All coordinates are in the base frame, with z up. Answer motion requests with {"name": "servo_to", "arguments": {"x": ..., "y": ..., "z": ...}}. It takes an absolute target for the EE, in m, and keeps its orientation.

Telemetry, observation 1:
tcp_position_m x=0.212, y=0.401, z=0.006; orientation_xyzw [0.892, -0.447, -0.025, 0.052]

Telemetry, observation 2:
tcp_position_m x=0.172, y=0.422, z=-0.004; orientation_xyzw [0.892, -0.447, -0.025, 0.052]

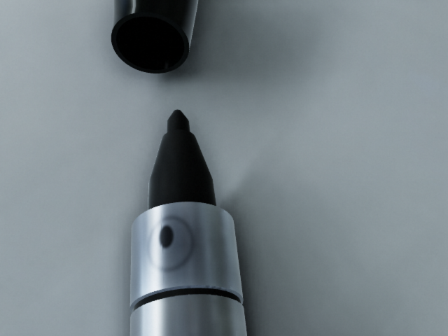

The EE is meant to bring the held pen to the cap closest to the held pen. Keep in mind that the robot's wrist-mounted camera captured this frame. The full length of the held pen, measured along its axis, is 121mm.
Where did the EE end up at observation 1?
x=0.212, y=0.401, z=0.006
